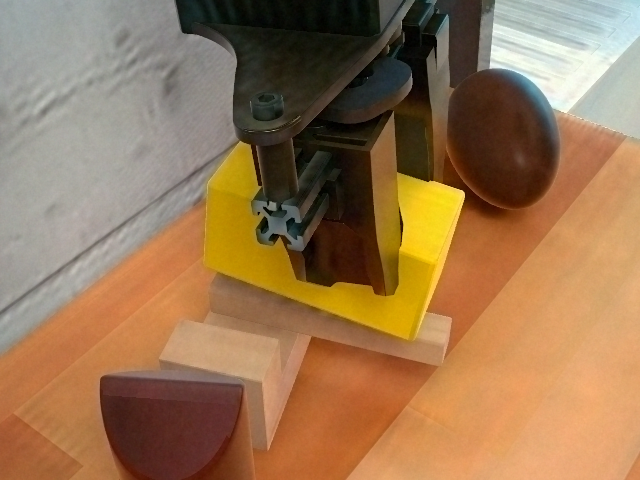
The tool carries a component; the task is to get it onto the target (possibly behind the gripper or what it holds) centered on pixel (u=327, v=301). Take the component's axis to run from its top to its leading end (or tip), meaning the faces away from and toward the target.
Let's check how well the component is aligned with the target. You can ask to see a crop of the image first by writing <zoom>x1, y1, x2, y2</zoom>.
<zoom>150, 60, 540, 450</zoom>
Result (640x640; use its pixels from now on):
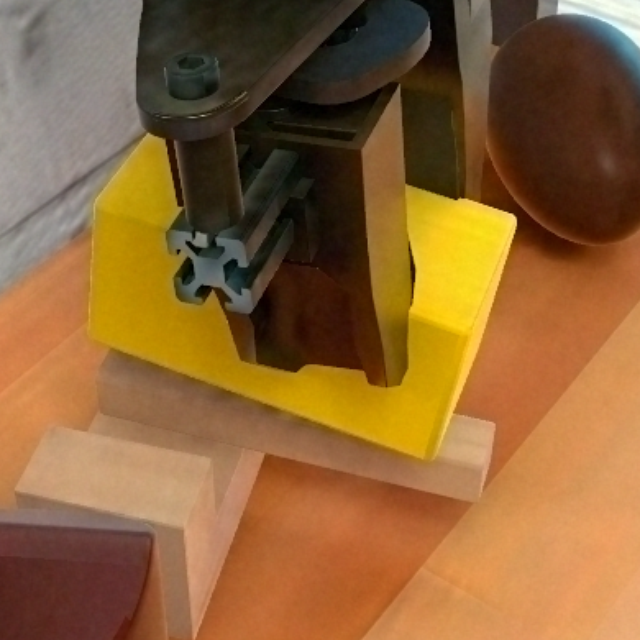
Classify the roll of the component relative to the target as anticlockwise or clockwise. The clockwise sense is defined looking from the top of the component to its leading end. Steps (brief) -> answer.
Across its leading end, its midline runs from (123, 286) to (456, 404)
Matched to the target, that would run from (120, 291) to (458, 398)
So it's rolled about 3° clockwise
=> clockwise
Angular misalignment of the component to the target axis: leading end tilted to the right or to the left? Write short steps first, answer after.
Leading end at (286, 344)
10 mm back along its center line: (294, 300)
If it were straight, that would be at (285, 299)
The difference has a component of 8.3 px to the right
At about 6.22 px/mm, that's 8.3 / 6.22 = 1.3 mm
Its top leans asin(1.3 / 10) = 7° that way, so its leading end points to the left
=> left
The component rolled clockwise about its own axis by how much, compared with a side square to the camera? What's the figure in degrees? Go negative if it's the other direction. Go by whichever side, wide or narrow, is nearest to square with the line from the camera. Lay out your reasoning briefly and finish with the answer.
Across its leading end, its midline runs from (123, 286) to (456, 404)
Square to the camera, that would run from (110, 312) to (462, 376)
So it's rolled about 13° clockwise
=> 13
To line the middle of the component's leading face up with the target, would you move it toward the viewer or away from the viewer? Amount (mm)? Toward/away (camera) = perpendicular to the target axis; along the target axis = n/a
0.5 mm toward
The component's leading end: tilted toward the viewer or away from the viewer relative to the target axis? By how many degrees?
1° away
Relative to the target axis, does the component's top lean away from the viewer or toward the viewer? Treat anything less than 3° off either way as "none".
none
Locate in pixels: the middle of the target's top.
(290, 396)
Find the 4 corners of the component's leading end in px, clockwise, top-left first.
(159, 235), (479, 346), (431, 467), (84, 341)
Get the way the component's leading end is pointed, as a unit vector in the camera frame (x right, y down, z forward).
[-0.12, 0.72, 0.68]
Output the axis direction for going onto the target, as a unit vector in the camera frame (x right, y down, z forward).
[0.01, 0.74, 0.68]
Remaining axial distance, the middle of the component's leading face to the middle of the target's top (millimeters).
12.1 mm
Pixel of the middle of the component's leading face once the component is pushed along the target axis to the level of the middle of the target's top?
(286, 394)
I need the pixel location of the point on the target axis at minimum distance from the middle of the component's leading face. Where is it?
(290, 346)
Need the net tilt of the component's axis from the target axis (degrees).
8
